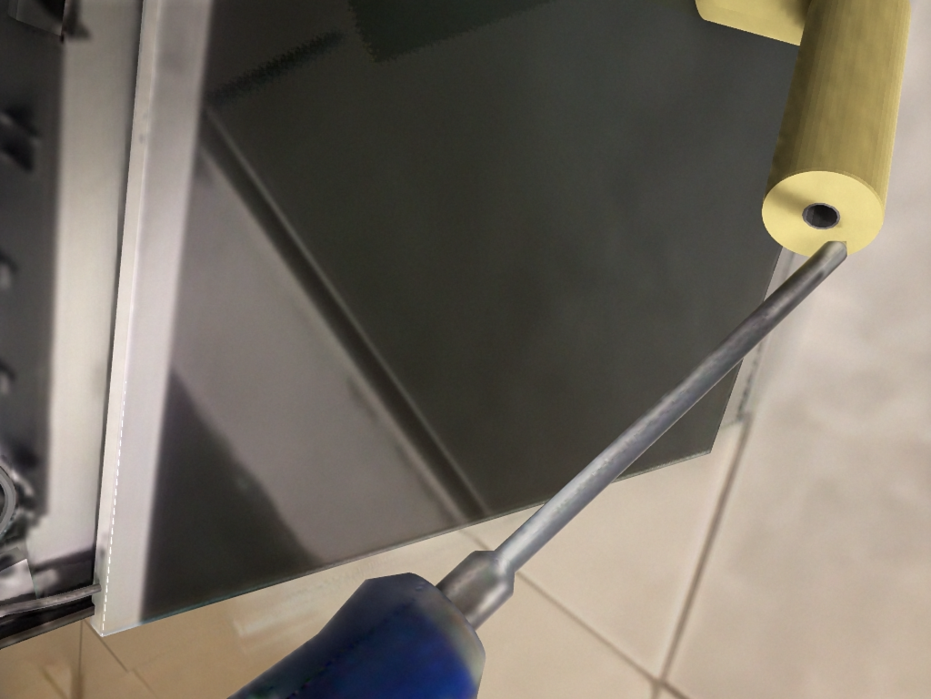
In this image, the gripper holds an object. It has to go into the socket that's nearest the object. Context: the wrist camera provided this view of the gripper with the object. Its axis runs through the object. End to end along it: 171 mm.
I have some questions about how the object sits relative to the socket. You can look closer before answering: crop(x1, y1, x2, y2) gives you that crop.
crop(731, 180, 931, 380)
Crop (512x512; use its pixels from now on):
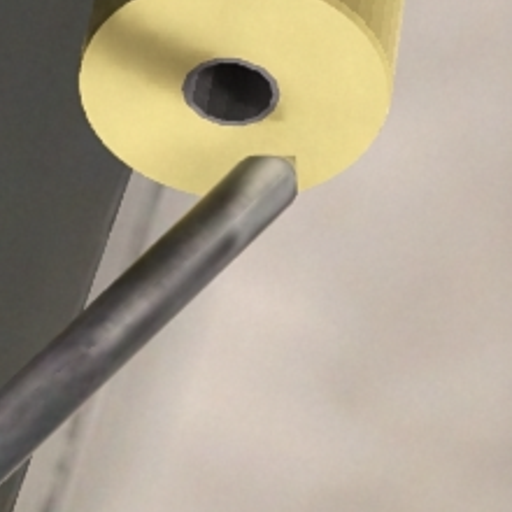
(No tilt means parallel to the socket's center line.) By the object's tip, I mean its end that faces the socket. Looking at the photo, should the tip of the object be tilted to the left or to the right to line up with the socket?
To the left.
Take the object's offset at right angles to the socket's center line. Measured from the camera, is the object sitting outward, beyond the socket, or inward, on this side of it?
Outward
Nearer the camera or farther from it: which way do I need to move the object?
Nearer the camera.
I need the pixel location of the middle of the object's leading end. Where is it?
(295, 154)
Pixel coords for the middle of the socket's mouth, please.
(230, 92)
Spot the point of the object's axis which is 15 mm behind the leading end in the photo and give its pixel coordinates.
(153, 293)
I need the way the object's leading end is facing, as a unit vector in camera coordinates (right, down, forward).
[0.69, -0.57, 0.44]
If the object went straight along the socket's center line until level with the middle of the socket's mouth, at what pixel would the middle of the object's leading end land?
(299, 128)
